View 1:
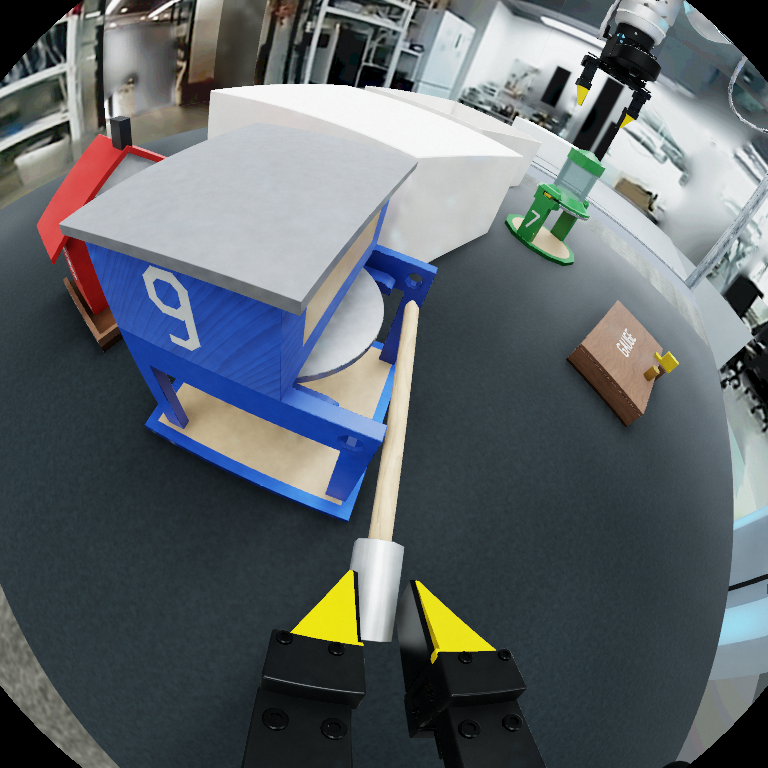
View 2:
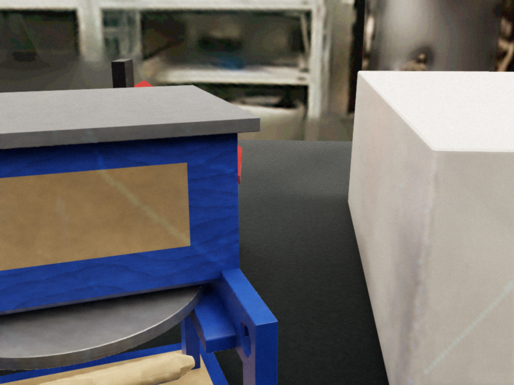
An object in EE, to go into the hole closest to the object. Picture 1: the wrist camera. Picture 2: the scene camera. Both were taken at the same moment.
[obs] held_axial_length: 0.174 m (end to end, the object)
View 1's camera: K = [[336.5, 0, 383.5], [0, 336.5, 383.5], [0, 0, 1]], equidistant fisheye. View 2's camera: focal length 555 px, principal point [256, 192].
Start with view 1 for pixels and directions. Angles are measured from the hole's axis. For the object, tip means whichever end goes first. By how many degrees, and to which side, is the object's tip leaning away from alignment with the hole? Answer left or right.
8 degrees, left

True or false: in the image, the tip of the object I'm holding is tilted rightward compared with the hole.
False

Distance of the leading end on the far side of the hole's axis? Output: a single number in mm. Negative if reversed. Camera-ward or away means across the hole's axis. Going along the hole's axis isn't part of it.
+2.2

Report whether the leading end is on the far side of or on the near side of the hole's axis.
far side

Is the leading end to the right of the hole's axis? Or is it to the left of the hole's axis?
right

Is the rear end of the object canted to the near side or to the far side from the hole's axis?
near side

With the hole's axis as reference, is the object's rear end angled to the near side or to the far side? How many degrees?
3° to the near side
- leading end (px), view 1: [412, 302]
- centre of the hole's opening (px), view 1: [414, 280]
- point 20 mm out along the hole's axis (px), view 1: [407, 298]
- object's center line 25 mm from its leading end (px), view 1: [409, 329]
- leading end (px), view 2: [193, 361]
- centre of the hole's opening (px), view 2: [245, 338]
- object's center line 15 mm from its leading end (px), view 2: [148, 372]
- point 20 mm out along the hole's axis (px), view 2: [187, 350]
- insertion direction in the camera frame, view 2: [0.95, -0.11, 0.31]
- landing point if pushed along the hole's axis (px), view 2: [248, 350]
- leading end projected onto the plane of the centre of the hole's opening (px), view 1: [418, 285]

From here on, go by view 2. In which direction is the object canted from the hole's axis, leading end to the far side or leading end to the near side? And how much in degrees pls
8° to the far side
